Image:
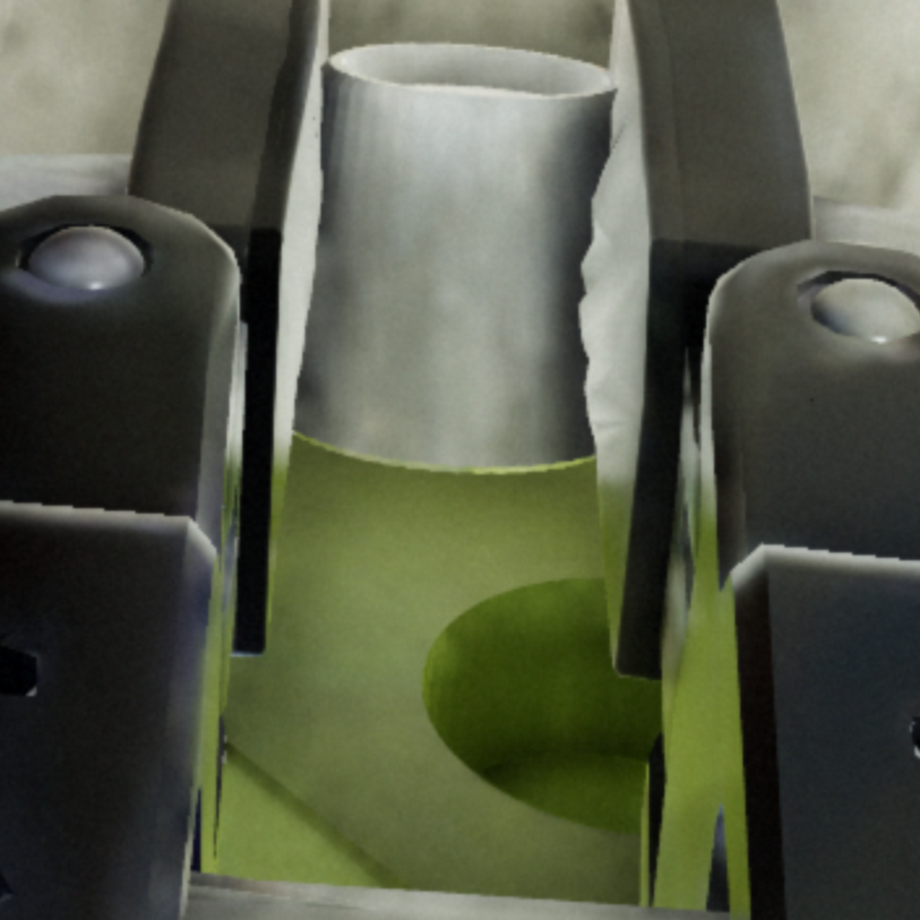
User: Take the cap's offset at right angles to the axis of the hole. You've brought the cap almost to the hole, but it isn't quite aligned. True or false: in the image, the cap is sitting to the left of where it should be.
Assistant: True
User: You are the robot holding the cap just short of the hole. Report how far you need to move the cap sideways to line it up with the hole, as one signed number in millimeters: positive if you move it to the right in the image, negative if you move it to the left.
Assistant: +10.6 mm
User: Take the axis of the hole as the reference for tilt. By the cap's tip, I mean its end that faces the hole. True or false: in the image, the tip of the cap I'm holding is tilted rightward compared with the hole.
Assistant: True
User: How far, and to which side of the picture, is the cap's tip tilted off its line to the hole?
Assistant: 3° to the right
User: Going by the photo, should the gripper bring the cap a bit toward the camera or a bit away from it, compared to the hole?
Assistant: A bit toward the camera, 9.7 mm.
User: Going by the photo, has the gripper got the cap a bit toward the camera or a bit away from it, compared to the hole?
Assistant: A bit away from the camera, 9.7 mm.
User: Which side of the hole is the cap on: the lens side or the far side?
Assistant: the far side
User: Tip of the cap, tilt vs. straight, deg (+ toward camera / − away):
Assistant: 15°
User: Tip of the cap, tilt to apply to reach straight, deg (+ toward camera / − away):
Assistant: -15°
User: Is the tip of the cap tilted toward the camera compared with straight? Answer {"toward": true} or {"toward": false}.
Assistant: {"toward": true}
